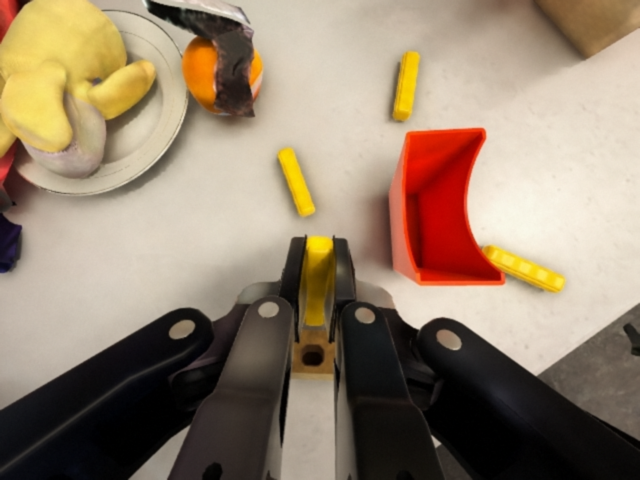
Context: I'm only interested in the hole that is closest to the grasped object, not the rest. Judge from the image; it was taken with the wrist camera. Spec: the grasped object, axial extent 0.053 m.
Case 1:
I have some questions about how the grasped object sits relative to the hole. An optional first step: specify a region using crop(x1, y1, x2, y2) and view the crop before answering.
crop(230, 230, 370, 370)
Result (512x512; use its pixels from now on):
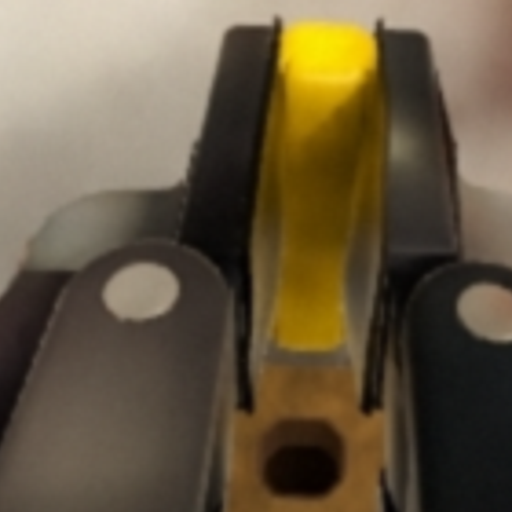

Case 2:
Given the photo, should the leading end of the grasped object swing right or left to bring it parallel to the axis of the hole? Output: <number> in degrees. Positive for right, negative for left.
0

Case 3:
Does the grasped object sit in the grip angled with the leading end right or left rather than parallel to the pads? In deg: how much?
0°

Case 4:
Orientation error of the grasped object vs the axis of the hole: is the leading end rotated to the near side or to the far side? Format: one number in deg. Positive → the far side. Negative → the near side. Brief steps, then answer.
If it were straight, the grasped object would be seen about 23° from end-on
It's seen about 34° from end-on
Its tail end leans 34 - 23 = 11° to the far side, so its leading end points to the near side
Final answer: -11

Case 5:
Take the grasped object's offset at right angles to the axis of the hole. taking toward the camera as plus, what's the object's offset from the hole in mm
-9.9 mm

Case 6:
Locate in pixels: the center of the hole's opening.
x=301, y=457

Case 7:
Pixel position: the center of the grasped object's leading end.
x=308, y=325

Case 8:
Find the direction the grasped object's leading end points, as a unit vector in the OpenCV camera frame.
[-0.05, 0.80, 0.60]

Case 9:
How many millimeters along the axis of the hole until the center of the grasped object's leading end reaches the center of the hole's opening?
29.8 mm

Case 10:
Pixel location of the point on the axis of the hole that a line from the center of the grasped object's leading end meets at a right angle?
x=305, y=394

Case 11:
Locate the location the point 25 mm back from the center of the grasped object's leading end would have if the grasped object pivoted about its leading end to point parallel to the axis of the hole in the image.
x=313, y=243

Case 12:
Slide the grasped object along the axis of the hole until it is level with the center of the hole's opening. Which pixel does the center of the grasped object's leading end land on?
x=304, y=395
